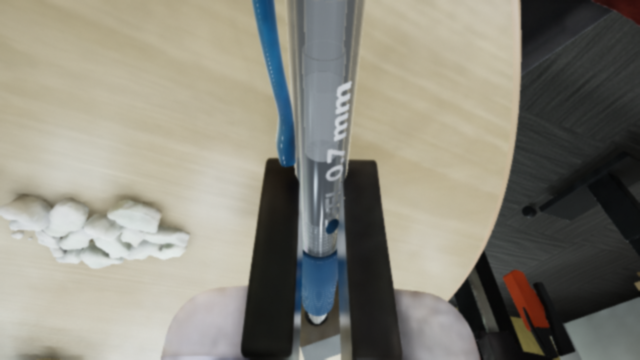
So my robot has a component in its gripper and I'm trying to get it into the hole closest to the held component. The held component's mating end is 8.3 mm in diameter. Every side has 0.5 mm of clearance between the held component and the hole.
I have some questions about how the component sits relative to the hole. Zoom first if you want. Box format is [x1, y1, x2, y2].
[280, 260, 380, 360]
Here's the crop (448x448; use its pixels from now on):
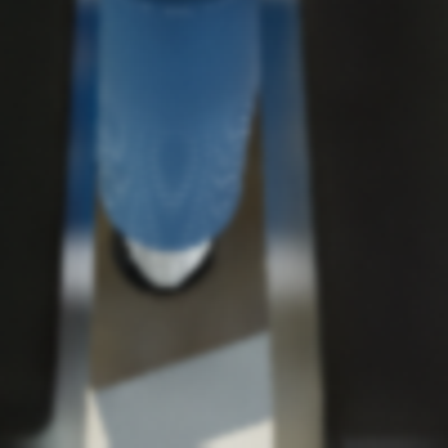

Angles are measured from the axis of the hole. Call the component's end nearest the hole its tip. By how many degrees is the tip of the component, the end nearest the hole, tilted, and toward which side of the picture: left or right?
3° to the left

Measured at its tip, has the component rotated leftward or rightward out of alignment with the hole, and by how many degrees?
Leftward, 3°
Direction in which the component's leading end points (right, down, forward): [-0.01, 0.66, 0.75]

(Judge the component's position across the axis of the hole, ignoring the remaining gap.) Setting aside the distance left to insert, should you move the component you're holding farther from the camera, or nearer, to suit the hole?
Farther

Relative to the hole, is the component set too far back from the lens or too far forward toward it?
Too far forward toward the lens, 3.2 mm.
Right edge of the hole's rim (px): [215, 228]
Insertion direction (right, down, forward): [0.05, 0.66, 0.75]
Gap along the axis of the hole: 2.6 mm
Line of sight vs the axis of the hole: 20°
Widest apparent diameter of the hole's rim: 110 px
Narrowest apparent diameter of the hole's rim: 106 px
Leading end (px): [167, 264]
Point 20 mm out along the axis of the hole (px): [147, 145]
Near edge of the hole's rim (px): [172, 293]

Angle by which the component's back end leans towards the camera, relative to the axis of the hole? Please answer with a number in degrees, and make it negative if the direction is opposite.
1
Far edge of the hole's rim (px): [154, 186]
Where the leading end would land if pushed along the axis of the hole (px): [168, 275]
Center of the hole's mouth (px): [163, 238]
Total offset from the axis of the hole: 3.2 mm
